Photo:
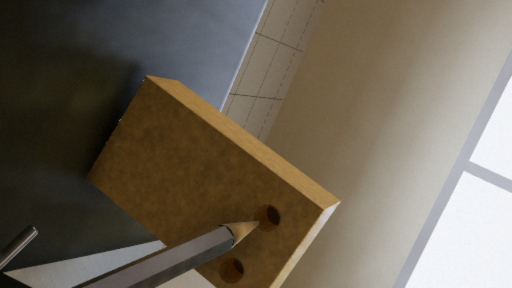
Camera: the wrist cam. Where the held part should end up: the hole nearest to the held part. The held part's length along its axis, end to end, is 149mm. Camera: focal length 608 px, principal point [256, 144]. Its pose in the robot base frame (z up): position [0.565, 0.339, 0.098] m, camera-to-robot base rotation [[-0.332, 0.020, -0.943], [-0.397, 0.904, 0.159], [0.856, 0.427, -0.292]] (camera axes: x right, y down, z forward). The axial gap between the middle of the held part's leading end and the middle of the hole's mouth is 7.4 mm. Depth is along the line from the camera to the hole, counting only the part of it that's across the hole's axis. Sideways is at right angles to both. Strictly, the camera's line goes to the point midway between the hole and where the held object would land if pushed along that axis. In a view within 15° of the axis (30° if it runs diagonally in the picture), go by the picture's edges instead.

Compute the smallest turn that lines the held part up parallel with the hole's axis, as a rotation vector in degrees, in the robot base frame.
[0, -9, -12]
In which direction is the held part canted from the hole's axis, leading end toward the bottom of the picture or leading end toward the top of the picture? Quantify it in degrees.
1° up
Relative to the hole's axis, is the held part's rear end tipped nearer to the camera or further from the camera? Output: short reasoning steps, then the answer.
If it were straight, the held part would be seen about 21° from end-on
It's seen about 36° from end-on
Its rear end leans 36 - 21 = 15° further from the camera, so its leading end points nearer to the camera
Answer: Further
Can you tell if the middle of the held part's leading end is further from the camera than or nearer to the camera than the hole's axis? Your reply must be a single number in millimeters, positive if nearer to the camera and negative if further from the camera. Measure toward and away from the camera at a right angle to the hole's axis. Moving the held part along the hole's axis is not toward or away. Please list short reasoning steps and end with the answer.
Leading end at [257, 222], hole at [266, 218]
Gap along the axis ≈ 7.4 mm
Pushed straight in, it lands at [266, 218]
Its miss has a component of 0.3 px further from the camera
Scale that way ≈ 3.32 px/mm
Offset = 0.3 / 3.32 = 0.1 mm
Answer: -0.1
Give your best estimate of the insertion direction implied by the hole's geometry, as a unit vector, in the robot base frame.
[-1.00, 0.00, 0.00]
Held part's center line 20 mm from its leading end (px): [213, 242]
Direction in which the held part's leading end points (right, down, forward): [0.54, -0.14, 0.83]
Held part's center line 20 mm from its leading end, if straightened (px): [230, 234]
